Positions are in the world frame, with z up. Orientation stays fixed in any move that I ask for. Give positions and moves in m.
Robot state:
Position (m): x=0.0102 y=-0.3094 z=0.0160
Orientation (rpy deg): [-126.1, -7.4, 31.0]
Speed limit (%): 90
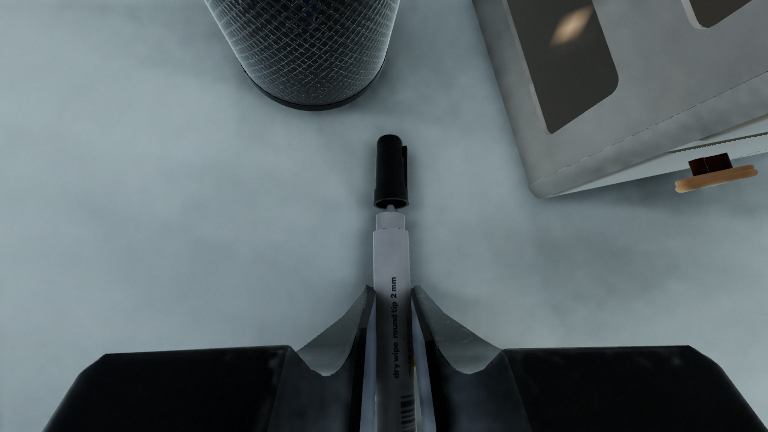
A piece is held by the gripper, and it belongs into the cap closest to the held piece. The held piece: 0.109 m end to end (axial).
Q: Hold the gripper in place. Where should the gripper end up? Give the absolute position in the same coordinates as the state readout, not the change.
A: x=0.0102 y=-0.3094 z=0.0160
